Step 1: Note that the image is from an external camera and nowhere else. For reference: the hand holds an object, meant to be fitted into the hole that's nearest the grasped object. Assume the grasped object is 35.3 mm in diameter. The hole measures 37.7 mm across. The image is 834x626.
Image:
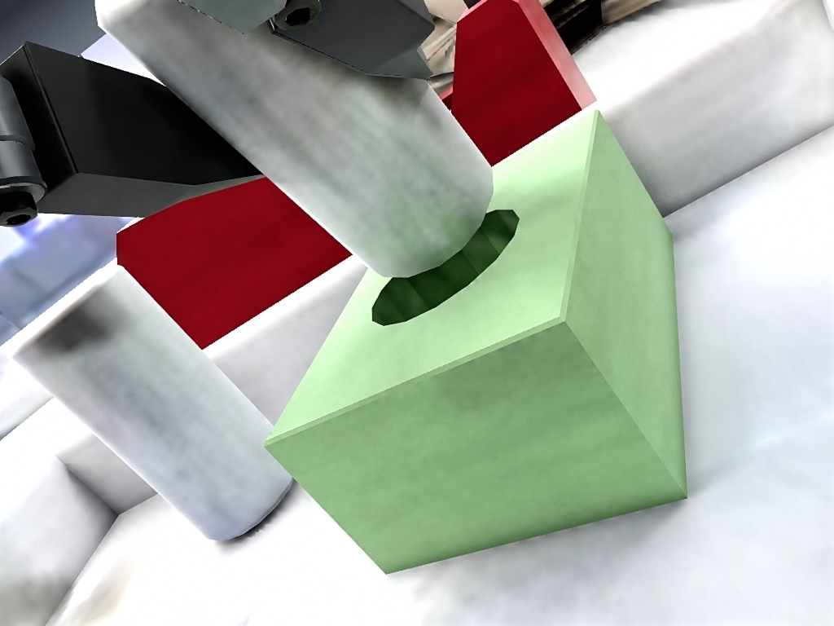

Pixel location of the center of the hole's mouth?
(442, 265)
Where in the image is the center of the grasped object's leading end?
(428, 215)
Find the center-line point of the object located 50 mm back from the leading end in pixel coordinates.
(280, 54)
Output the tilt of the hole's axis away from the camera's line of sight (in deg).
72°
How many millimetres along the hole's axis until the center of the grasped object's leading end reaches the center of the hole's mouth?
7.4 mm
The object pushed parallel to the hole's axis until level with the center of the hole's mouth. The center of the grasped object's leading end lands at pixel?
(446, 240)
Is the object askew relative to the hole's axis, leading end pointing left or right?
right
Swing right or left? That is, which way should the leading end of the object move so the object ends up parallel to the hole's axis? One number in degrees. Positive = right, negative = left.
-5
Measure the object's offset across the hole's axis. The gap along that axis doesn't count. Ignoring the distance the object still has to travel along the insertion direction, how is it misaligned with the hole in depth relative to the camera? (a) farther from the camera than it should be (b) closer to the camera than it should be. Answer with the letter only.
a
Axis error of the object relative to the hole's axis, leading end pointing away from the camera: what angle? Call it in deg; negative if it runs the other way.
24
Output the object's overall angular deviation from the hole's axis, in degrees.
25°
